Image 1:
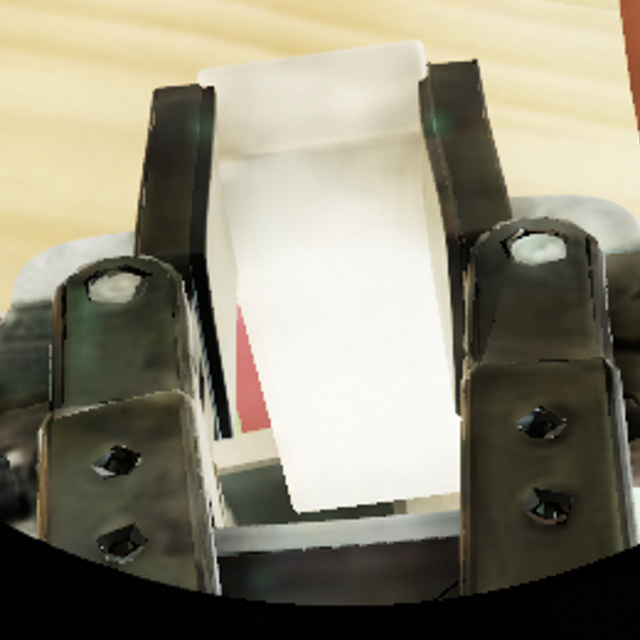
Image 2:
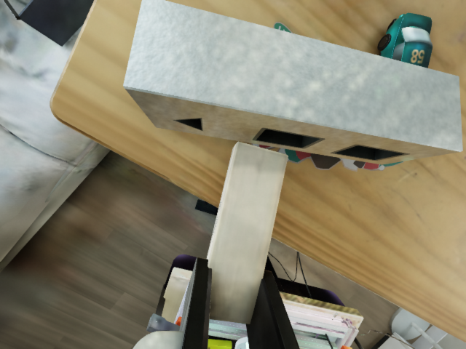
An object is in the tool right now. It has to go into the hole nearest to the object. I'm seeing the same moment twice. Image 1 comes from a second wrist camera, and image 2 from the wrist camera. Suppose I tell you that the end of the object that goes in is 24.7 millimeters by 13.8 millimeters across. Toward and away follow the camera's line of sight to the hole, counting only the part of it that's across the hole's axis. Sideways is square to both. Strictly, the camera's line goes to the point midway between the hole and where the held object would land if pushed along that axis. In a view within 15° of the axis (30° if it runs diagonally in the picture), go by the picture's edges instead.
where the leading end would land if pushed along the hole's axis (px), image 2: [260, 135]
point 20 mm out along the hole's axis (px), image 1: [269, 444]
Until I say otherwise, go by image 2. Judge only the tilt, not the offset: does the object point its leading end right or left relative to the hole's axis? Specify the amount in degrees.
7° right
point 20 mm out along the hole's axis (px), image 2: [282, 179]
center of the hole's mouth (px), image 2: [285, 139]
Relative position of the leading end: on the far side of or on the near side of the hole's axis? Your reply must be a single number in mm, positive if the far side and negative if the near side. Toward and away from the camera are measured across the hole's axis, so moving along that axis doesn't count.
-4
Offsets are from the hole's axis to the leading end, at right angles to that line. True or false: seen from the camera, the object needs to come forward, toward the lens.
False
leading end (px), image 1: [376, 462]
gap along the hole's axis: 8 mm
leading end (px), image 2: [259, 150]
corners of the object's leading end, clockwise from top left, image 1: [287, 432], [456, 410], [469, 492], [294, 515]
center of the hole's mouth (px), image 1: [301, 507]
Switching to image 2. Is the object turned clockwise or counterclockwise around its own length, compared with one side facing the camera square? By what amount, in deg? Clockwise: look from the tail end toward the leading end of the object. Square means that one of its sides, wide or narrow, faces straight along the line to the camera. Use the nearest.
15° clockwise
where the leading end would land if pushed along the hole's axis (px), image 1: [386, 485]
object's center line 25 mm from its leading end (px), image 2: [248, 200]
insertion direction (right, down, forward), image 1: [0.19, 0.47, 0.86]
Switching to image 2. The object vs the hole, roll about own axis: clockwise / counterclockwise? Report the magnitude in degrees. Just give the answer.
1° clockwise
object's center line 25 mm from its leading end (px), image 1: [359, 363]
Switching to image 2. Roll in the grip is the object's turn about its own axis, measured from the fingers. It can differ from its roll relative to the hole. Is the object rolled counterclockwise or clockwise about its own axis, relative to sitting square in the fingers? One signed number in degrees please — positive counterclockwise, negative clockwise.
2
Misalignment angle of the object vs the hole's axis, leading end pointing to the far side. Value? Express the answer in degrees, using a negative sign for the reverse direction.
-1
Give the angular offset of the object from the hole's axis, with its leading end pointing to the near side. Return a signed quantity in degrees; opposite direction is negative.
1
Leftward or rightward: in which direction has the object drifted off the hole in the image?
Leftward
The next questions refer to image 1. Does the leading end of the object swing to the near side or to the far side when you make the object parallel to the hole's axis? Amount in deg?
1° to the far side
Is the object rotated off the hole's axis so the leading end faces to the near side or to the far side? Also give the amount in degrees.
1° to the near side
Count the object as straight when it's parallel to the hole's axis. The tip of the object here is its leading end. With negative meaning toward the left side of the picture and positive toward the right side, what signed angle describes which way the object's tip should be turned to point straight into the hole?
+6°
